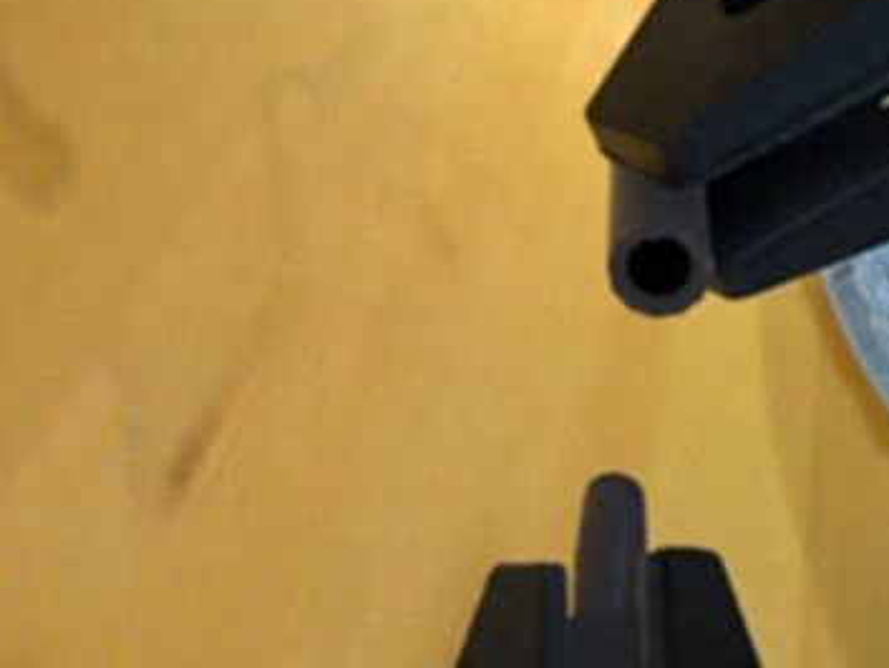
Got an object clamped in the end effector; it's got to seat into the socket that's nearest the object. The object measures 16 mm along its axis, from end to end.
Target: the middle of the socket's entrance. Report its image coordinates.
(659, 271)
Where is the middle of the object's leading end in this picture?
(614, 499)
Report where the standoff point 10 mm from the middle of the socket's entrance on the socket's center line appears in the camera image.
(659, 351)
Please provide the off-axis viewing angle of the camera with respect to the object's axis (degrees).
41°
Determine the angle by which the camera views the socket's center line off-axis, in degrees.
33°
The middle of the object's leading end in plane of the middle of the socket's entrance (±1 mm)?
no
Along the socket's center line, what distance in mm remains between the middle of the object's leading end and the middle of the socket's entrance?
14.5 mm
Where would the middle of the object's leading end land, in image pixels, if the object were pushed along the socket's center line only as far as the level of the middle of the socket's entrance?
(619, 366)
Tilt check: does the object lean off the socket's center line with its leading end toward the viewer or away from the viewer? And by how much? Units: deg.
0°
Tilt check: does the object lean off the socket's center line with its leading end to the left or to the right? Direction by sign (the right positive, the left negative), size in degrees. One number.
+1
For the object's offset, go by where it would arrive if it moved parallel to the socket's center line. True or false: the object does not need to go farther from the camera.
True
